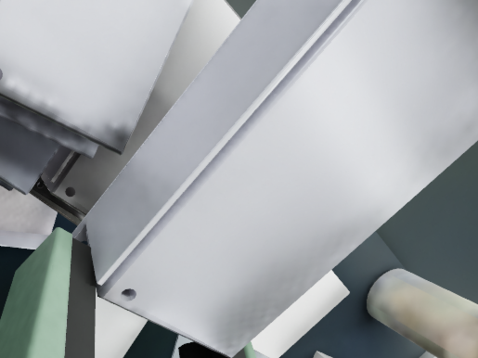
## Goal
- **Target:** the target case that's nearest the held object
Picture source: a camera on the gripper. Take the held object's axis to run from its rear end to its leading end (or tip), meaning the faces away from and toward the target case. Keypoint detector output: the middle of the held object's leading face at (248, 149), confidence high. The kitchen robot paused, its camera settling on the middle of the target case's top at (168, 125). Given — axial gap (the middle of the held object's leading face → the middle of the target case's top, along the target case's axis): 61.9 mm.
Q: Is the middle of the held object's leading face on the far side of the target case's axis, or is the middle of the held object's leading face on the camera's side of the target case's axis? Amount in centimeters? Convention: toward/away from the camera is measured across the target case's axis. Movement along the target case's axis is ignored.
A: 0.0 cm
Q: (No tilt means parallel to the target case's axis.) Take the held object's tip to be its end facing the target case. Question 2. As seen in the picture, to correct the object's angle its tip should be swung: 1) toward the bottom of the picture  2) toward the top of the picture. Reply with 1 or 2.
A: 1
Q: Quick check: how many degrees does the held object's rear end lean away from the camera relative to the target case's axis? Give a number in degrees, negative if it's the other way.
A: -4
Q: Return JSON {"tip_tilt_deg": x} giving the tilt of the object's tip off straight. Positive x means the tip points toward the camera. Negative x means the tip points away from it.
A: {"tip_tilt_deg": -4}
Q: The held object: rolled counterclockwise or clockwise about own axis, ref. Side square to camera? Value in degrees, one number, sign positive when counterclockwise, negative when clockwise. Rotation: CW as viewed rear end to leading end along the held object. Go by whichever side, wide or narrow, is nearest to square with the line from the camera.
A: 4
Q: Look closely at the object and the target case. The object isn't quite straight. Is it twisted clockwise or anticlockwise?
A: anticlockwise
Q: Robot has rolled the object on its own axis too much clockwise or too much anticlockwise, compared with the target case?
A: anticlockwise
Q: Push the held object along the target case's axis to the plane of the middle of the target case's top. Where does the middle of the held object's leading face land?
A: (168, 124)
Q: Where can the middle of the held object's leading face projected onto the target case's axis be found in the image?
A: (248, 150)
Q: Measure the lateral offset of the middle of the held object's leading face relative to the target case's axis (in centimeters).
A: 0.0
